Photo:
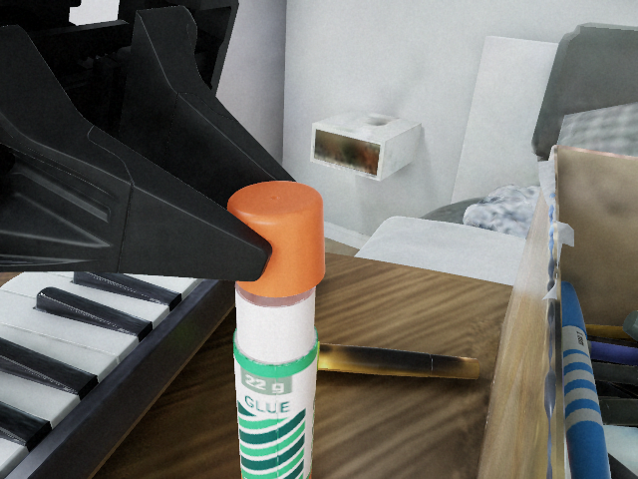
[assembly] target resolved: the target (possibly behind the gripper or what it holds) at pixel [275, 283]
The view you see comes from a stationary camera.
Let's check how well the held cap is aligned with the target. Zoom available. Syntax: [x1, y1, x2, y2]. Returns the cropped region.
[180, 170, 350, 340]
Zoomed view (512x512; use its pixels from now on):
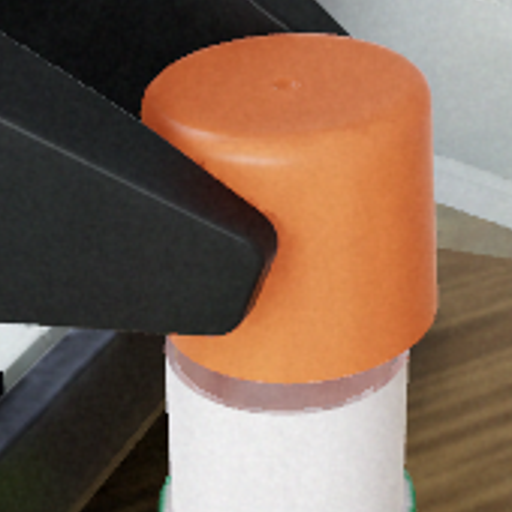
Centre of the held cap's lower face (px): (301, 306)
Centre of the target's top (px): (287, 341)
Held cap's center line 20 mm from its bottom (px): (288, 116)
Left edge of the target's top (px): (164, 342)
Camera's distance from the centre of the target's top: 14.0 cm
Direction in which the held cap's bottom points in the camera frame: [0.02, 0.88, 0.48]
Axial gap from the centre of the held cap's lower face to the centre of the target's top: 2.6 mm
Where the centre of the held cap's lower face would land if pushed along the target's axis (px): (301, 329)
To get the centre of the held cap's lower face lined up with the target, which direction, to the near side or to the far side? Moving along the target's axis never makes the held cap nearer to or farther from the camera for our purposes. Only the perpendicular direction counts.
Near side
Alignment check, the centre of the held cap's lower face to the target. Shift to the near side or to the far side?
Near side
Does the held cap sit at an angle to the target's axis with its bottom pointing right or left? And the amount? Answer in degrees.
Right, 3 degrees
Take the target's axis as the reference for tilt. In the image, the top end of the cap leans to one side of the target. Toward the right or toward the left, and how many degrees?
Toward the left, 3°
